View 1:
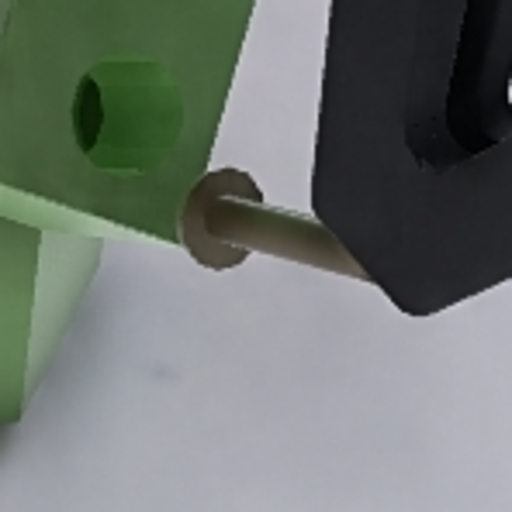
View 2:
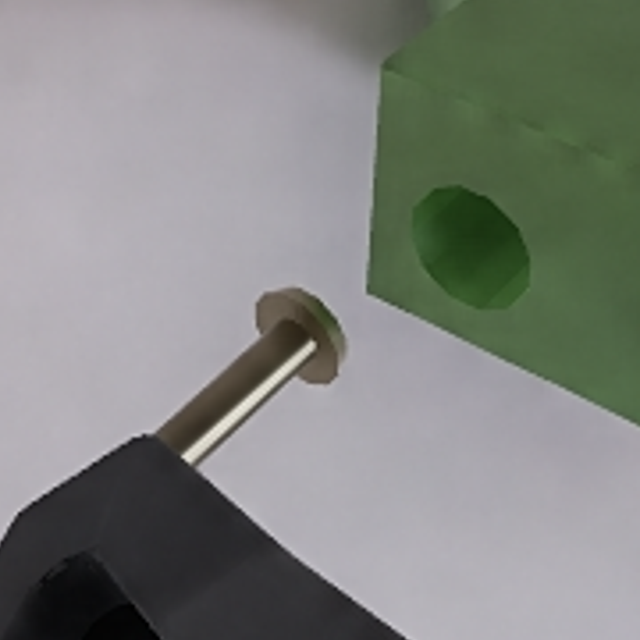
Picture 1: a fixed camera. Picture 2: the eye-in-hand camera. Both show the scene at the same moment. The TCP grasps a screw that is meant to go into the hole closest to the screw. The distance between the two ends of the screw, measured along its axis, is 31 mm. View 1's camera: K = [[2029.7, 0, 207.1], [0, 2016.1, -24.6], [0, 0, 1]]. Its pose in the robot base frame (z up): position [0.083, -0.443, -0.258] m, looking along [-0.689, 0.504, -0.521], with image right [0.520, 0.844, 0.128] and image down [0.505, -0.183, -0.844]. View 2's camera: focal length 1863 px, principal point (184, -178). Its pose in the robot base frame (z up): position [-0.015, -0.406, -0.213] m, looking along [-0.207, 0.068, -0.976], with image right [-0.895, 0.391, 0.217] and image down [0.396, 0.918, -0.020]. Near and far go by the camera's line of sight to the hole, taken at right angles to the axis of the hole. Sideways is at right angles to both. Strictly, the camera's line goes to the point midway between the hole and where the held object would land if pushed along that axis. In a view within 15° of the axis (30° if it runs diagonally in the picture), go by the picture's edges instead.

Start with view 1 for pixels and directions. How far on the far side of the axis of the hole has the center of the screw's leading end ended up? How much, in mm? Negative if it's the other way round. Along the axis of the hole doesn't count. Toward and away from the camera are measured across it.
2.7
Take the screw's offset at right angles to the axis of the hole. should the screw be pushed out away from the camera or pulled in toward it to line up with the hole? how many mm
pulled in toward the camera, 2.7 mm
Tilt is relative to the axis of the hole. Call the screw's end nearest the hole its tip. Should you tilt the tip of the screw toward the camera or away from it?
away
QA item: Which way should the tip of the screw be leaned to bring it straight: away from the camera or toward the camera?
The tip should be leaned 6° away from the camera.
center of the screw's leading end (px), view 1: (206, 214)
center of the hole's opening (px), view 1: (128, 114)
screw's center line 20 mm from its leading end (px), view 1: (333, 246)
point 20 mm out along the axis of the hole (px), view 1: (225, 115)
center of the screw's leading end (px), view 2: (316, 320)
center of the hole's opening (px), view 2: (469, 248)
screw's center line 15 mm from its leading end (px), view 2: (211, 416)
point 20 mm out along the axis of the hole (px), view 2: (353, 357)
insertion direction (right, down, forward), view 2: [0.62, -0.32, 0.72]
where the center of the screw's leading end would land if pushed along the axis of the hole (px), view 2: (389, 255)
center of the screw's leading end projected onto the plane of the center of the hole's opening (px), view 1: (145, 208)
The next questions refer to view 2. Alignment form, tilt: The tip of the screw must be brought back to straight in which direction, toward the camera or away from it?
The tip must be brought back 8° away from the camera.
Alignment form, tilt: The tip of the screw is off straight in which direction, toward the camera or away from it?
The tip is off straight by 8° toward the camera.
